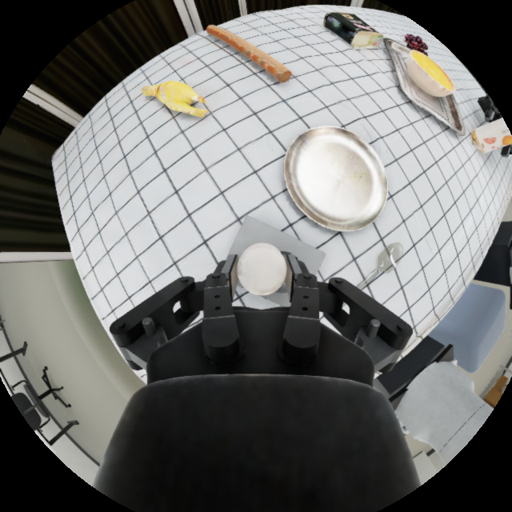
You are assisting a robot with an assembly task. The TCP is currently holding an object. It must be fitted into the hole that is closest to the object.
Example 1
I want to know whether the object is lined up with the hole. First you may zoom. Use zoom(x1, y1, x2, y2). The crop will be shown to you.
zoom(190, 180, 340, 330)
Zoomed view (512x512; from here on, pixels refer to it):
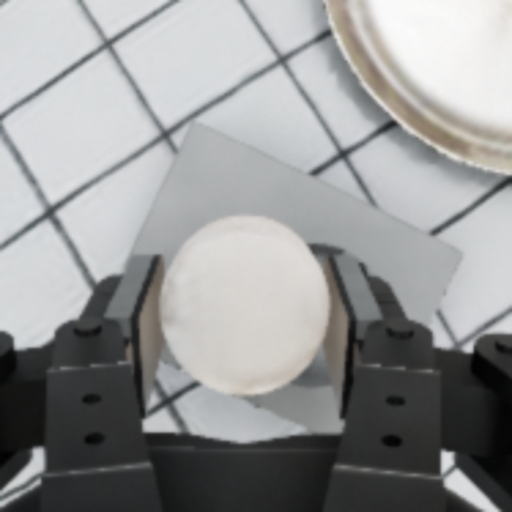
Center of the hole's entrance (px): [314, 316]
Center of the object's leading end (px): [244, 294]
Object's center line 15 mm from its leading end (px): [244, 309]
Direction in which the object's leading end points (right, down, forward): [0.03, -0.17, 0.98]
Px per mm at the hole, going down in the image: 3.3
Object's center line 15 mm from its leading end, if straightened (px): [243, 301]
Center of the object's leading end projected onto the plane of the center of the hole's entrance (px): [247, 282]
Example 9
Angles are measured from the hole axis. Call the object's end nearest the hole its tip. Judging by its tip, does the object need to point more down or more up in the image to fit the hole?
down
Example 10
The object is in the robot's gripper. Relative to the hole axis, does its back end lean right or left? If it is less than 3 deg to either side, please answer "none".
none
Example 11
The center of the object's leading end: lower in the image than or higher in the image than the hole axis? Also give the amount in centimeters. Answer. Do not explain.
1.0 cm higher
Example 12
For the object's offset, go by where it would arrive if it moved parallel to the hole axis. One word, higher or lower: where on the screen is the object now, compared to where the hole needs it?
higher
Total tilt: 7 deg
